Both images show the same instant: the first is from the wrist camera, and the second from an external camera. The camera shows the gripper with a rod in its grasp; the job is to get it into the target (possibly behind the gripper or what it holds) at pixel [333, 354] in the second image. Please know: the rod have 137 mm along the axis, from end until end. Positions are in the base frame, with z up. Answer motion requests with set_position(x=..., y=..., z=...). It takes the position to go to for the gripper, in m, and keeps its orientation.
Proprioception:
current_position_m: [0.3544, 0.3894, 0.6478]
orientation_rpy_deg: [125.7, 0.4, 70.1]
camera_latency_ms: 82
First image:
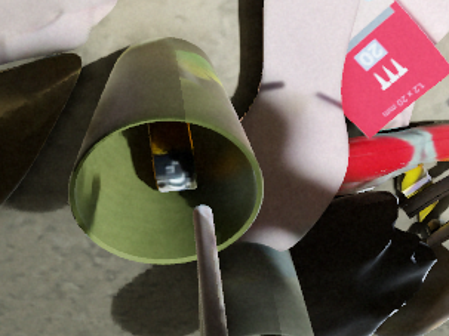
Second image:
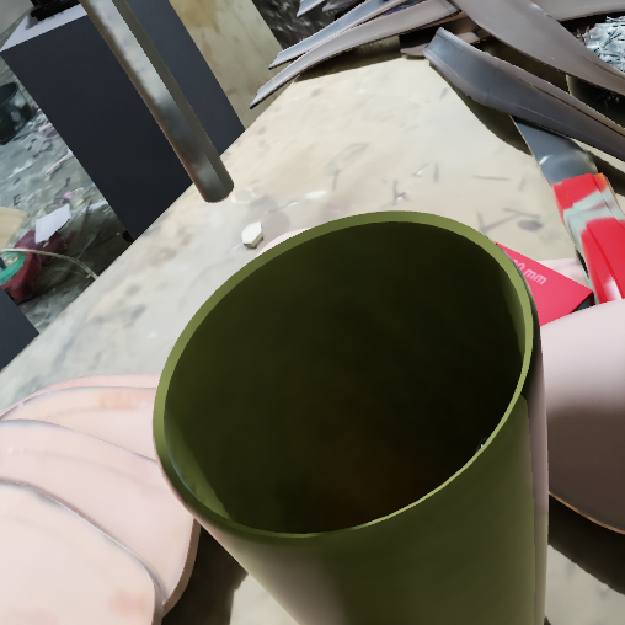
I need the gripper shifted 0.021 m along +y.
set_position(x=0.3544, y=0.4104, z=0.6478)
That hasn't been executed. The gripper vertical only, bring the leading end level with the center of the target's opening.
set_position(x=0.3544, y=0.3894, z=0.6192)
